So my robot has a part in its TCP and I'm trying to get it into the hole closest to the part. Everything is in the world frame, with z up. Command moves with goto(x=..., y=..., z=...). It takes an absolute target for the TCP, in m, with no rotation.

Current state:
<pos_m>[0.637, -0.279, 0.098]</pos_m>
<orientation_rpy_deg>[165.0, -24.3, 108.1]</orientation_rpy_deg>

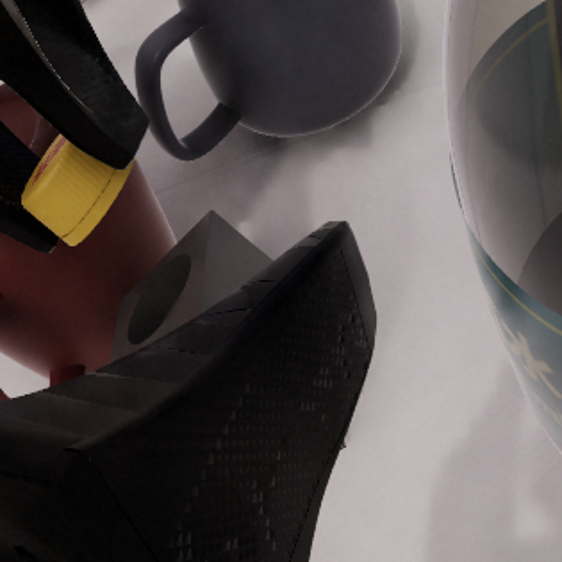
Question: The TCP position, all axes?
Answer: [0.637, -0.279, 0.098]
